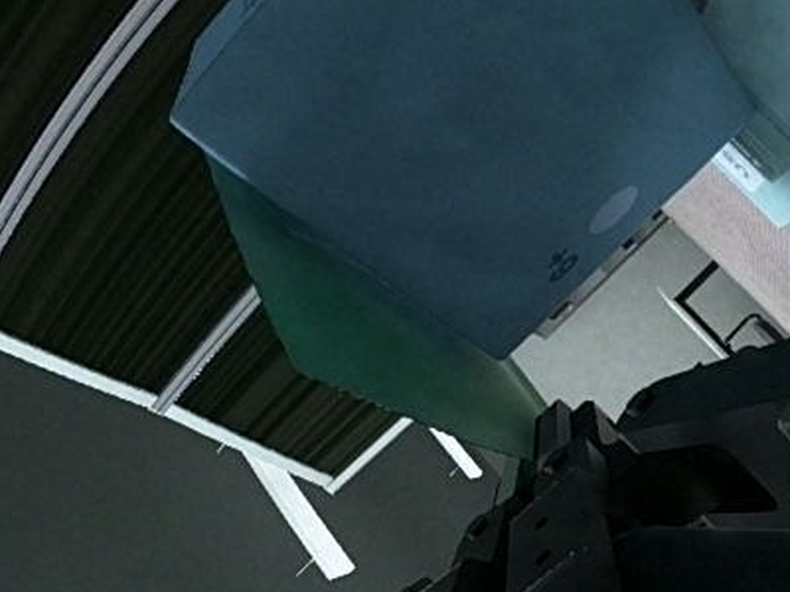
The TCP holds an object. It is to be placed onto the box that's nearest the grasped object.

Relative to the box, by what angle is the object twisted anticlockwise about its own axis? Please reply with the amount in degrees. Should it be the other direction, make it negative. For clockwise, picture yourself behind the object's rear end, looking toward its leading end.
-11.5

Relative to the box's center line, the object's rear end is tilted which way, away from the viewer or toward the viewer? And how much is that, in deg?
0.1° toward

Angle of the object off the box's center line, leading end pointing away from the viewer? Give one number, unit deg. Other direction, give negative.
0.1

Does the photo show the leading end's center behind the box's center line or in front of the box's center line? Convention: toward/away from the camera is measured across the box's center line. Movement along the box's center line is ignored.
in front

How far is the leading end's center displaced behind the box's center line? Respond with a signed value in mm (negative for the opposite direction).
-6.4

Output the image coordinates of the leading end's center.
(409, 293)

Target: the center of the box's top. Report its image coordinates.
(330, 193)

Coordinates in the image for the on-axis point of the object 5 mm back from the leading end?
(394, 309)

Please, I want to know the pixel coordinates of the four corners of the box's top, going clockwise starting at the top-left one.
(190, 45), (420, 230), (503, 368), (165, 125)

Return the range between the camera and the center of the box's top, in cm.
15.7 cm

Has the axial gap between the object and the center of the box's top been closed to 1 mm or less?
no

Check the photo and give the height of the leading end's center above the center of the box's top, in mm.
3.0

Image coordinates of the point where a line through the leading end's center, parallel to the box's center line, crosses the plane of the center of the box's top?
(418, 283)

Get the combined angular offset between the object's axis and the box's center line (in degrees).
0.3
